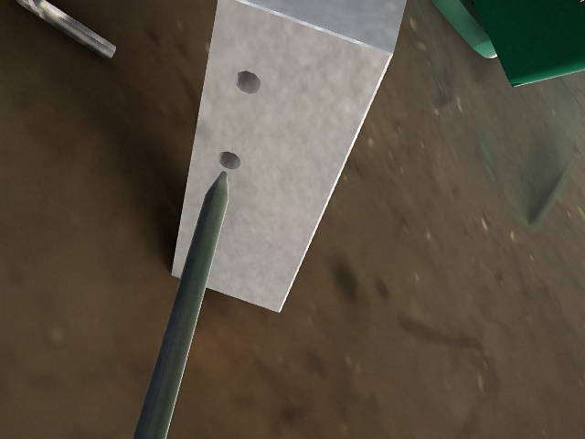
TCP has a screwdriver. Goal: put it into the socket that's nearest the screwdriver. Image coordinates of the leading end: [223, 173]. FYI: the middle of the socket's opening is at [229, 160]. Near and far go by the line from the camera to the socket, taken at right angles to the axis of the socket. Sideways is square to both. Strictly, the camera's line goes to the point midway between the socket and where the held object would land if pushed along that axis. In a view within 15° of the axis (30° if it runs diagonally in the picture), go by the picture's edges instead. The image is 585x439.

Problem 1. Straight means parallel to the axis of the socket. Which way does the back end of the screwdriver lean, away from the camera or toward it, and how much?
Toward the camera, 5 degrees.
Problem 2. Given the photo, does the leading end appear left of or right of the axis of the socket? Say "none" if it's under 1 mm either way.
none
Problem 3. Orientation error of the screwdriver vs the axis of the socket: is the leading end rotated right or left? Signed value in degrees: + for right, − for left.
-6
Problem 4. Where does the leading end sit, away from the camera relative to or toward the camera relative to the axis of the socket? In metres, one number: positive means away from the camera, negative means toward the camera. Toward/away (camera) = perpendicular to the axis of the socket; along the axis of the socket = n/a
-0.0025
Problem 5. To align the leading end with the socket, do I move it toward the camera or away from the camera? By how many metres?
Away, 0.0025 m
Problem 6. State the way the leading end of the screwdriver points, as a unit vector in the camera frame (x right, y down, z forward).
[0.12, -0.71, 0.69]
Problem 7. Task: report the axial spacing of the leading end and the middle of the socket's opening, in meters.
0.0074 m
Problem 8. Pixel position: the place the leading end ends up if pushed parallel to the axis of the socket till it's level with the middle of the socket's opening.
[232, 154]
